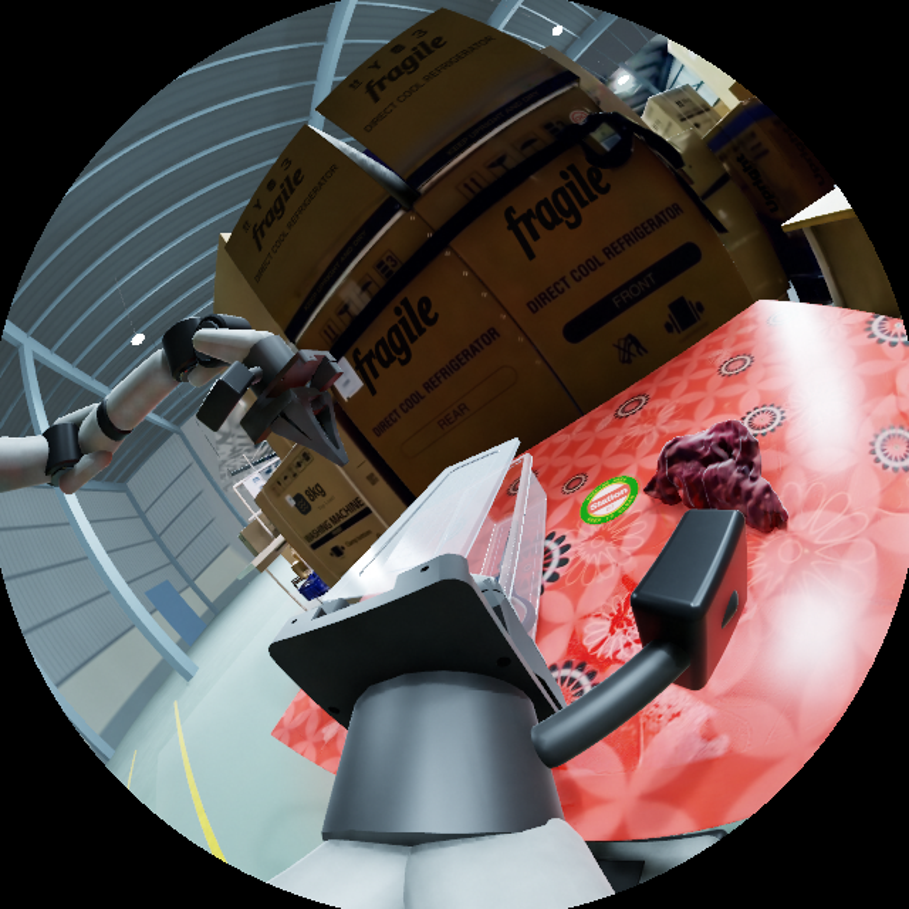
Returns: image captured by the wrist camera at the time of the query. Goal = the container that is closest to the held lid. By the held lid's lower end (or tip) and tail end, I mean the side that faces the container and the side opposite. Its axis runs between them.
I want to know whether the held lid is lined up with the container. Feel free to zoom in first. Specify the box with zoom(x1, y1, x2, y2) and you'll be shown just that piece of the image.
zoom(150, 310, 620, 780)
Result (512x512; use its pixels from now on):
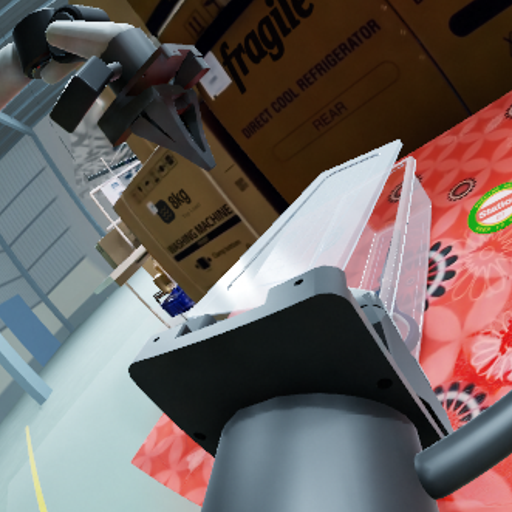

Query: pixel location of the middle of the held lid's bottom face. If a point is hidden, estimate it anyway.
(324, 212)

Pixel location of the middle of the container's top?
(351, 244)

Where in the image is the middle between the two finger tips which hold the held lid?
(321, 289)

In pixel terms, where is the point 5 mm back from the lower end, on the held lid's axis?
(321, 207)

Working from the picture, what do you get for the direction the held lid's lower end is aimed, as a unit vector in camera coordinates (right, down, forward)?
[0.47, 0.87, 0.14]

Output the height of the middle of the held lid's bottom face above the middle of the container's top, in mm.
40.8 mm

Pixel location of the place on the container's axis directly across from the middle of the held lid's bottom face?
(324, 212)

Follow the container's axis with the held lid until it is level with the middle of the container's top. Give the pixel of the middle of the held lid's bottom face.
(351, 243)

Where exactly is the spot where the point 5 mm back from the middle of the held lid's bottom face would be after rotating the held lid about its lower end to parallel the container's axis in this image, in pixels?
(320, 208)

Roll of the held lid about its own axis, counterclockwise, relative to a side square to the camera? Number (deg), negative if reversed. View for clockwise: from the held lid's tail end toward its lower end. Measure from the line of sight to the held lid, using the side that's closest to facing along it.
-31

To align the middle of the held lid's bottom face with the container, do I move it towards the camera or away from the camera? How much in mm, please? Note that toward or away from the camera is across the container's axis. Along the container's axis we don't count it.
Unclear from this view: probably between 6.0 mm towards and 10.0 mm away. A closer look or another angle would help.

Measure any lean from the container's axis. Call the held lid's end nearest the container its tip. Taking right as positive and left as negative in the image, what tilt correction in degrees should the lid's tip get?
11°

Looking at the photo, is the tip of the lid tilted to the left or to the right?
To the left.
